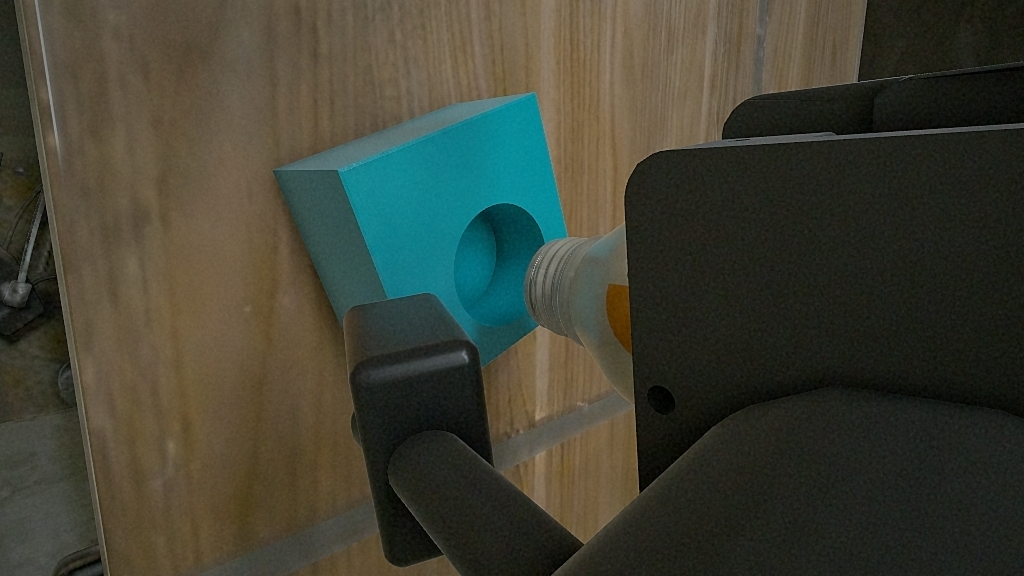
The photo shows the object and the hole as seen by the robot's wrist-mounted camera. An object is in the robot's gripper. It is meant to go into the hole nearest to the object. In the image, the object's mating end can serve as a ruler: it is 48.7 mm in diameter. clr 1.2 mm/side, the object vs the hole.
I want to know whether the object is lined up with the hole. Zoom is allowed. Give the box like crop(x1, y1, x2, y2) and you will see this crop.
crop(330, 110, 670, 450)
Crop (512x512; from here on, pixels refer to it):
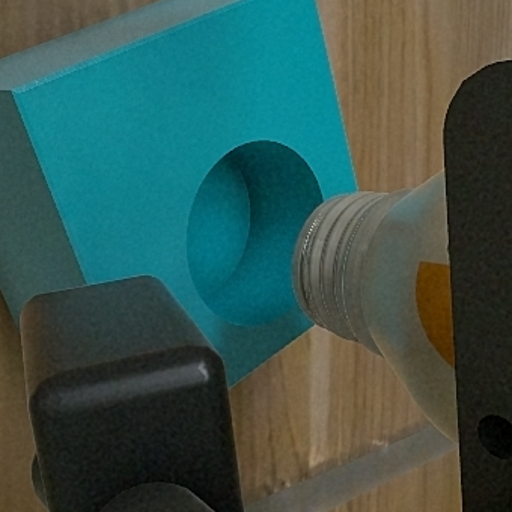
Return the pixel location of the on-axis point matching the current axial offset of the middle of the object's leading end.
(352, 251)
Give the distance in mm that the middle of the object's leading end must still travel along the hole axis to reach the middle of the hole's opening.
34 mm
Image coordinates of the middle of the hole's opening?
(261, 234)
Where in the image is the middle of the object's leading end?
(341, 262)
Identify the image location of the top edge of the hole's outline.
(278, 142)
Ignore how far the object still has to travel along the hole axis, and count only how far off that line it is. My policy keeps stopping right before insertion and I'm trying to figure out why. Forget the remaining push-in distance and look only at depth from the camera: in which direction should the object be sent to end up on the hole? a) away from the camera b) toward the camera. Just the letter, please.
a
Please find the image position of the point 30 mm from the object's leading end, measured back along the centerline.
(440, 280)
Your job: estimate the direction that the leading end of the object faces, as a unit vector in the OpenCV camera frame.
[-0.65, -0.14, 0.74]
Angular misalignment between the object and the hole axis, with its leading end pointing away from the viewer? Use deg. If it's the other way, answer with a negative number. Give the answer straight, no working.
2
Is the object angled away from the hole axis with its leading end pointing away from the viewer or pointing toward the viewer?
Away
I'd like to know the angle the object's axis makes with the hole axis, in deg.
2 deg
